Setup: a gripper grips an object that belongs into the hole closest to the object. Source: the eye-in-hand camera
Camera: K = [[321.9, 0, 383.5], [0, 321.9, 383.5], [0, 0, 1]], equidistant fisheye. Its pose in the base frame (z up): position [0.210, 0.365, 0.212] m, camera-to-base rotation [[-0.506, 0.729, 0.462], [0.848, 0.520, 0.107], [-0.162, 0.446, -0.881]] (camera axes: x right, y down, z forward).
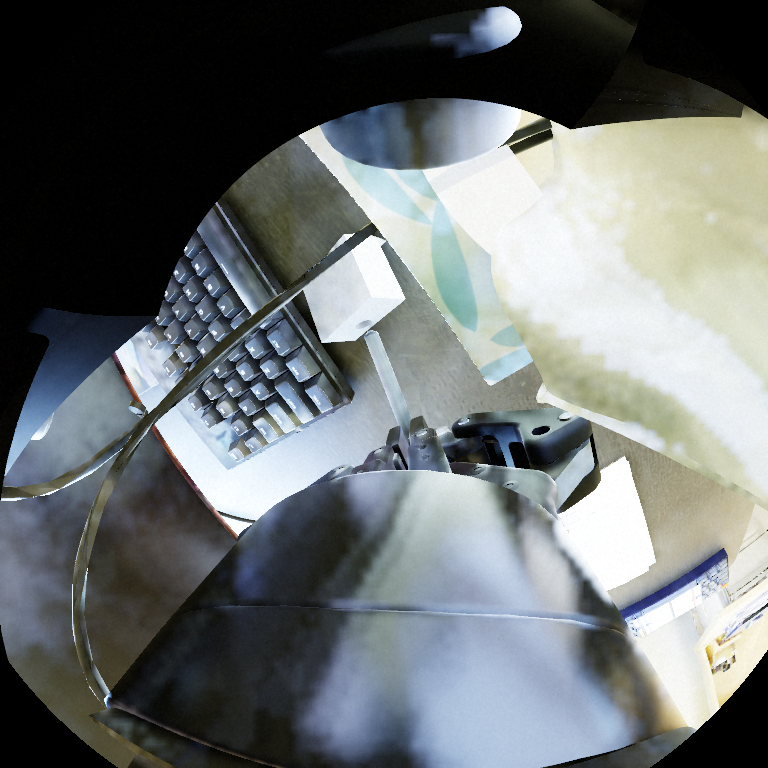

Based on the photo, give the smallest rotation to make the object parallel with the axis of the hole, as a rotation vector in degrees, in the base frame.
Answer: [0, 0, 1]

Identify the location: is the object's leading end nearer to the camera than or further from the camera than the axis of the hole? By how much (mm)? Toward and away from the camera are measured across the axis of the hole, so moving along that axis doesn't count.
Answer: 9 mm further

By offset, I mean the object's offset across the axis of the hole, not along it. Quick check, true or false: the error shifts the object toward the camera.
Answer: False

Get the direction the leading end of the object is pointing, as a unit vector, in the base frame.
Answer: [-0.41, -0.76, -0.50]

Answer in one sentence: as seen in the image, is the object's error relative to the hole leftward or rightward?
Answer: Its error is rightward.

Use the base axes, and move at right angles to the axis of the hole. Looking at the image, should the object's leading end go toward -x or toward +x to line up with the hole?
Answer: -x

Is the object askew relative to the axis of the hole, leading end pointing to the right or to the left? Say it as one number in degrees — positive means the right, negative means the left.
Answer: 1

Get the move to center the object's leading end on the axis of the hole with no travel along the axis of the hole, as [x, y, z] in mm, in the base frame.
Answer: [-3.5, -3.3, 7.8]

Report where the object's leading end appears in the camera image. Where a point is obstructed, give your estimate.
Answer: (369, 331)

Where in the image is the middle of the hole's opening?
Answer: (363, 324)

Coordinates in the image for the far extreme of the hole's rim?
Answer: (364, 327)

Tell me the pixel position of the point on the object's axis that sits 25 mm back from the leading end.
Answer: (384, 369)

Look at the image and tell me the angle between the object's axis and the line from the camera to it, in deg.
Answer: 71

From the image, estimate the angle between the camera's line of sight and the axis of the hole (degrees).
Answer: 69

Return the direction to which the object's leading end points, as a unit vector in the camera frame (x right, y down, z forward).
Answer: [-0.36, -0.92, 0.17]

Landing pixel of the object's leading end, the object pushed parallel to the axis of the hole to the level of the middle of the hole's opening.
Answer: (368, 328)

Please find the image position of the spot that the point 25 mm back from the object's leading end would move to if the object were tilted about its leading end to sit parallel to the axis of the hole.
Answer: (385, 369)
